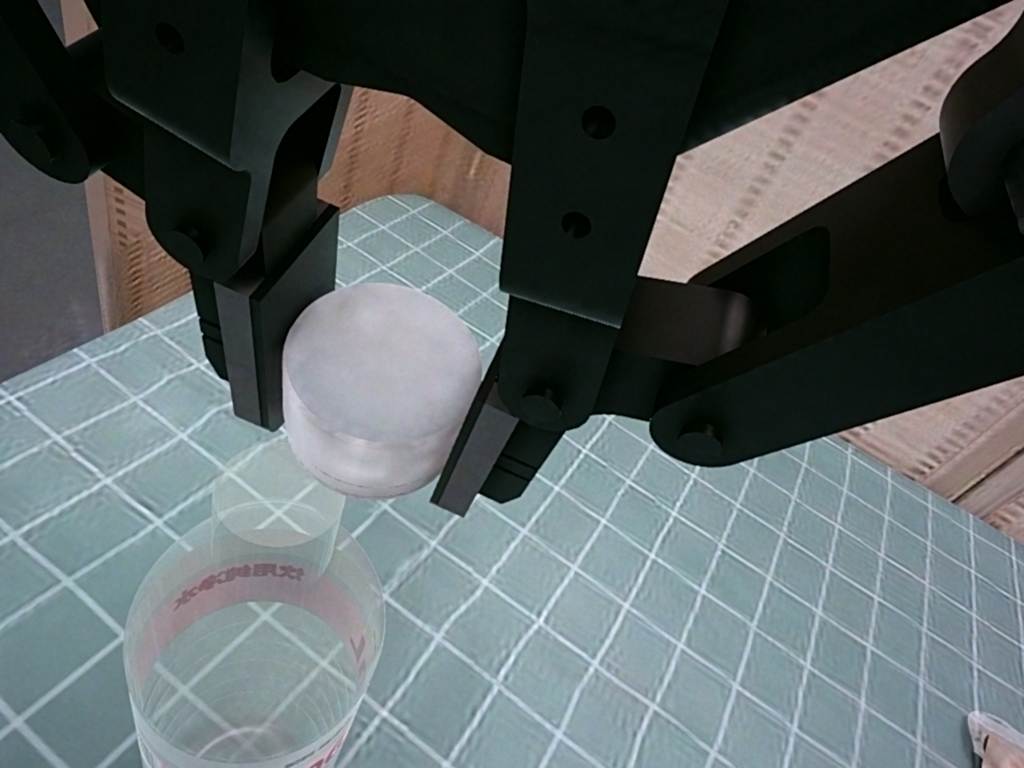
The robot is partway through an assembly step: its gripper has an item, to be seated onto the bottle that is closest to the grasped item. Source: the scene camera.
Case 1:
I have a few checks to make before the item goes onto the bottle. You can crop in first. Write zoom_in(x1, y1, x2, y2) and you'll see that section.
zoom_in(130, 260, 570, 700)
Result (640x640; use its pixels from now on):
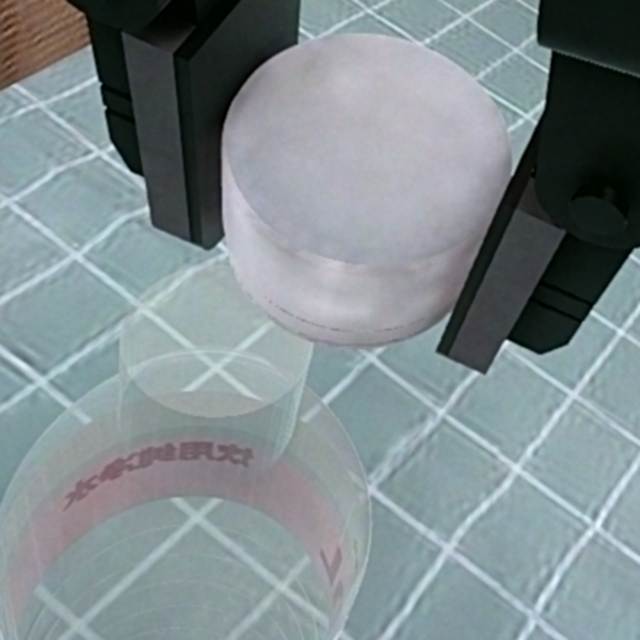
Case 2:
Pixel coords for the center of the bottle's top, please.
[220, 336]
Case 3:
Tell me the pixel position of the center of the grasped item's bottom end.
[357, 234]
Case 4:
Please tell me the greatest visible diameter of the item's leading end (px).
252
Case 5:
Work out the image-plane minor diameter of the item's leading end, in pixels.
216
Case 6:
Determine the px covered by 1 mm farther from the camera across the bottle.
5.9
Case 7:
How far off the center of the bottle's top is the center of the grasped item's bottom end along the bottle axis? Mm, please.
29.1 mm
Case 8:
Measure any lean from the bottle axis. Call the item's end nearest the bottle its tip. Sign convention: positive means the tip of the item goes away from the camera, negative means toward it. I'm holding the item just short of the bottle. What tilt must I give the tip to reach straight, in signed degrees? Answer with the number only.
-13
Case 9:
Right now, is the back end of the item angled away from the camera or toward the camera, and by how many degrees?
Toward the camera, 13 degrees
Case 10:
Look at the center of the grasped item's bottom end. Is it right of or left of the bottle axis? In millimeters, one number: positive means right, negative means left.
14.7
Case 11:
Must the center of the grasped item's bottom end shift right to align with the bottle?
no
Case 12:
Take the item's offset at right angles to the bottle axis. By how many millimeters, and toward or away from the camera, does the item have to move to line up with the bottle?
2.4 mm away from the camera.
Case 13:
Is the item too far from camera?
No
